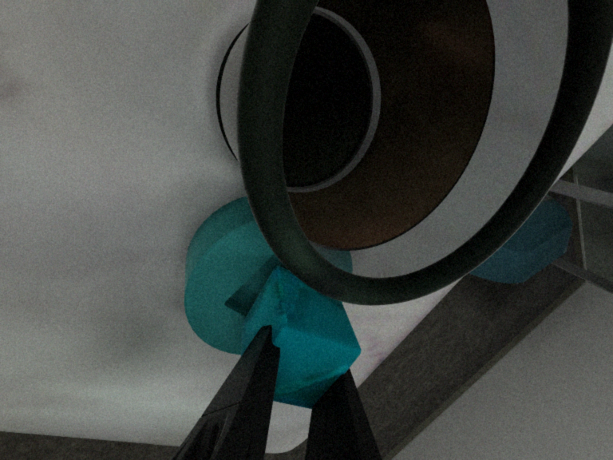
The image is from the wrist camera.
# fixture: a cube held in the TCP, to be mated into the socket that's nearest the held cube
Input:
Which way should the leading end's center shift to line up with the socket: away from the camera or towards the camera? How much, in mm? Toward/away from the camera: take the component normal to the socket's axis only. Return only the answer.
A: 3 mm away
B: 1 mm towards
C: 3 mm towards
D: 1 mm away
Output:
C

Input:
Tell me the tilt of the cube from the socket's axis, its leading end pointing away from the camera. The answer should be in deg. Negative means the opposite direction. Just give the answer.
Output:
7

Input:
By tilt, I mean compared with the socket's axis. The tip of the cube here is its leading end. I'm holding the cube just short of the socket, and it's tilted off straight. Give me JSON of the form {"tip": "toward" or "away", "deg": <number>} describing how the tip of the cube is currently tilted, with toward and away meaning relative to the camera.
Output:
{"tip": "away", "deg": 7}

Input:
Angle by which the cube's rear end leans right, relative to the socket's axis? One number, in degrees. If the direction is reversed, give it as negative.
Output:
-8

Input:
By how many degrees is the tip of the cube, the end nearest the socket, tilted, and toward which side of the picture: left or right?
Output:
8° to the right

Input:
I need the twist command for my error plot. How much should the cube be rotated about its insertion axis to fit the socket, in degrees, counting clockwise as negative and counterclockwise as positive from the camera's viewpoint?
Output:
-18°

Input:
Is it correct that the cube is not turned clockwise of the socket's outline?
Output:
Yes

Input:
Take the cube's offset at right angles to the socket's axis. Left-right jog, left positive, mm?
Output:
3 mm

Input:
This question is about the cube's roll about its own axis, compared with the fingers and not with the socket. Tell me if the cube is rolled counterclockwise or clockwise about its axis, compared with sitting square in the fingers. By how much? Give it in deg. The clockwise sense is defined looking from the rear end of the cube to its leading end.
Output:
Counterclockwise, 6°
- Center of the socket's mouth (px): [278, 293]
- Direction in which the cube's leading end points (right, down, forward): [-0.20, -0.39, 0.90]
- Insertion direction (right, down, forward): [-0.36, -0.44, 0.82]
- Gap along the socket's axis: 9 mm
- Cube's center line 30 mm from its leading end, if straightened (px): [310, 352]
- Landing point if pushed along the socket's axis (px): [284, 295]
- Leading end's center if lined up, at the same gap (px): [282, 304]
